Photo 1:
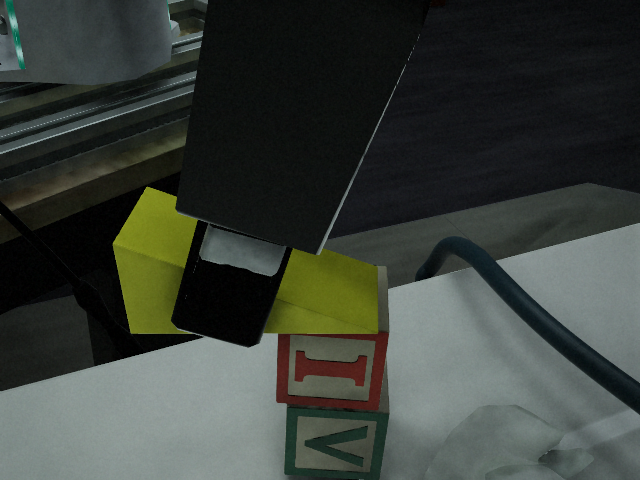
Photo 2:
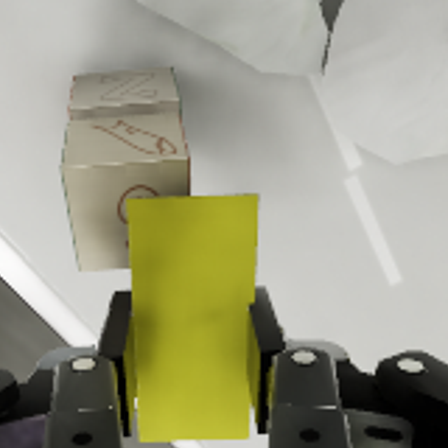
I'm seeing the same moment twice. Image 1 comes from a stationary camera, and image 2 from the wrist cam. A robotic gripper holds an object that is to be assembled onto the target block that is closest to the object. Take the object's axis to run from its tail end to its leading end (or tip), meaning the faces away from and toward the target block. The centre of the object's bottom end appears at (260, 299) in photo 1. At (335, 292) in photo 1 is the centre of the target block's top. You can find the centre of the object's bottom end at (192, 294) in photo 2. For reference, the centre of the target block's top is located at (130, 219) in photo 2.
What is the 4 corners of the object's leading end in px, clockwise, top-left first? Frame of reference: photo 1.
(160, 269), (378, 267), (378, 334), (129, 334)
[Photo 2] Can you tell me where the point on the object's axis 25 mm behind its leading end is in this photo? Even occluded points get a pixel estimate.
(196, 367)
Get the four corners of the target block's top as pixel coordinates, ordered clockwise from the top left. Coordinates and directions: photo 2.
(58, 167), (191, 157), (194, 264), (77, 274)
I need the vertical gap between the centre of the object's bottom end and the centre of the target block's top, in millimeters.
7 mm
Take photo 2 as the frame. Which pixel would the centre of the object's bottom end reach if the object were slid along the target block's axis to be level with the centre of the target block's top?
(189, 278)
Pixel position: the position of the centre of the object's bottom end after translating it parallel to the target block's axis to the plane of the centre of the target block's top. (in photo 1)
(260, 319)
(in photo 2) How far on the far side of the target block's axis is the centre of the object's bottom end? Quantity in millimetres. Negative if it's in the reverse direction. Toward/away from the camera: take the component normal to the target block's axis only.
20
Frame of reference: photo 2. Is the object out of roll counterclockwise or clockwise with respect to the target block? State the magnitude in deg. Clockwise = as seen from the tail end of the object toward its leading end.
Clockwise, 1°
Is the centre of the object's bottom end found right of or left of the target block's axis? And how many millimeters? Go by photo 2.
Right, 13 mm
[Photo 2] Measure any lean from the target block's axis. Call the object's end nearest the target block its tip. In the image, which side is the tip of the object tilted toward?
Right
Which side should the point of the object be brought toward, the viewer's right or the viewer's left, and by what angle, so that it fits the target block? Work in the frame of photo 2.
The viewer's left, 4°
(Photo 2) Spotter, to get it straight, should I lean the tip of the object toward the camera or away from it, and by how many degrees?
Away from the camera, 6°
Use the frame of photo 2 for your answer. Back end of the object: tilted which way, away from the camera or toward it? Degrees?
Away from the camera, 6°
